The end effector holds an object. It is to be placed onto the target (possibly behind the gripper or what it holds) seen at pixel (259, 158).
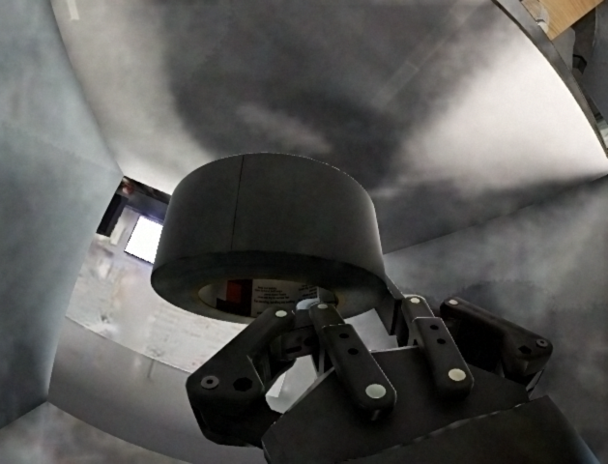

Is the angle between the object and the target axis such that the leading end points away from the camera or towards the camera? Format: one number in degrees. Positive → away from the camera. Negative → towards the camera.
15
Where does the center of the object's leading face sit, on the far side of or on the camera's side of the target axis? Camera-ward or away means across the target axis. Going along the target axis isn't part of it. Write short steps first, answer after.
Leading end at [271, 227], target at [259, 158]
Gap along the axis ≈ 36.7 mm
Pushed straight on, it lands at [288, 179]
Its miss has a component of 7.7 px away from the camera
Scale that way ≈ 0.76 px/mm
Offset = 7.7 / 0.76 = 10.1 mm
Final answer: far side
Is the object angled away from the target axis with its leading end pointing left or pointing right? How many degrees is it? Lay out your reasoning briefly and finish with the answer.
Leading end at [271, 227]
30 mm back along its center line: [268, 272]
If it were straight, that would be at [255, 272]
The difference has a component of 11.6 px right
At about 1.71 px/mm, that's 11.6 / 1.71 = 6.8 mm
Its rear end leans asin(6.8 / 30) = 13° that way, so its leading end points left
Final answer: 13° left
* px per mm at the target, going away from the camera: 0.8
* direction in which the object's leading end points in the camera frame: [0.00, -0.86, 0.51]
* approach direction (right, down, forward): [0.29, -0.90, 0.34]
